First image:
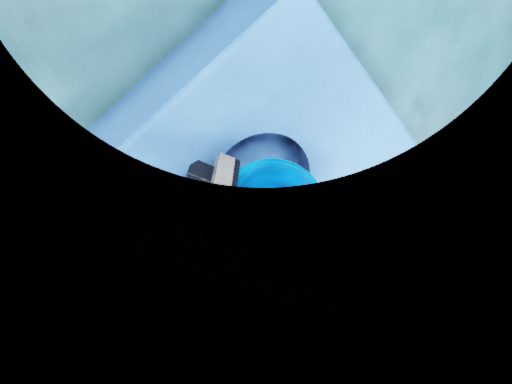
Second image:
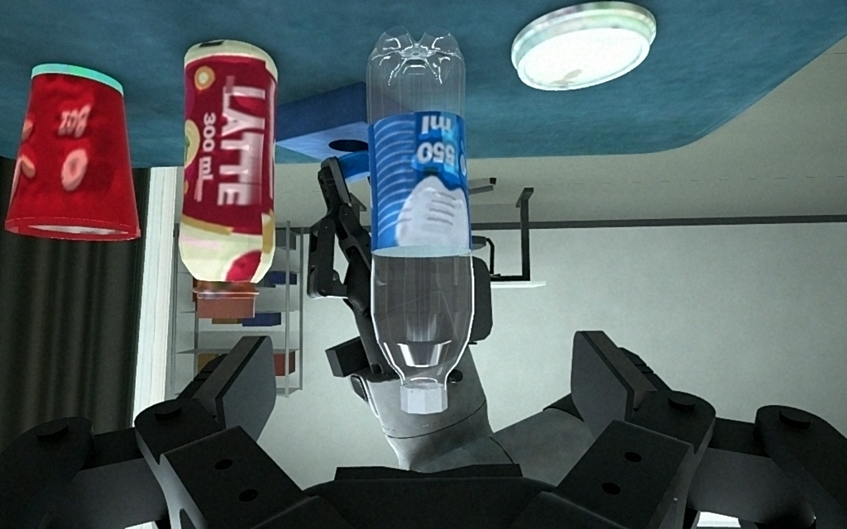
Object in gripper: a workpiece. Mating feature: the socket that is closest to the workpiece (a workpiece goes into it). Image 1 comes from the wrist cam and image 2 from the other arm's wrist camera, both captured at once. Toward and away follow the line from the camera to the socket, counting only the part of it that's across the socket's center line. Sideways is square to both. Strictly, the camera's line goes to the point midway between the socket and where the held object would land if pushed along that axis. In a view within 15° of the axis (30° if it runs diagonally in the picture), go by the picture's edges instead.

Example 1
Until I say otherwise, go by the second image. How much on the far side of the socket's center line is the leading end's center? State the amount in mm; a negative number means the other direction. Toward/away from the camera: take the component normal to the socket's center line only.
-3

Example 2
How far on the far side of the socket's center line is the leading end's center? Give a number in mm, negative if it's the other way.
-3

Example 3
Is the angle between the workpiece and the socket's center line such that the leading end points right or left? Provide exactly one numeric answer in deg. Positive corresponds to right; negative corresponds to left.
-19
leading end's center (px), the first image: (272,204)
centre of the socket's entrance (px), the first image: (262,180)
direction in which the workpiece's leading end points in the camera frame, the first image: [0.02, -0.48, 0.88]
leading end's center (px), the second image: (349,157)
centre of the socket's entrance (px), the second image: (349,145)
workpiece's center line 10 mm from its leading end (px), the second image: (353,169)
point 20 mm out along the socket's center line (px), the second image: (349,170)
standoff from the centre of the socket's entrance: 10 mm
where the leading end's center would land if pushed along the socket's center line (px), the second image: (349,144)
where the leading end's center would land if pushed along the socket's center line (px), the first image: (261,188)

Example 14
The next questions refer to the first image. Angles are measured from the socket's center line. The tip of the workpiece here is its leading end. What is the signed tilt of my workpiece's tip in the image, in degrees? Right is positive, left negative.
15°

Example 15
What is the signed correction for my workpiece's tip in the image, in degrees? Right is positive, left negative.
-15°
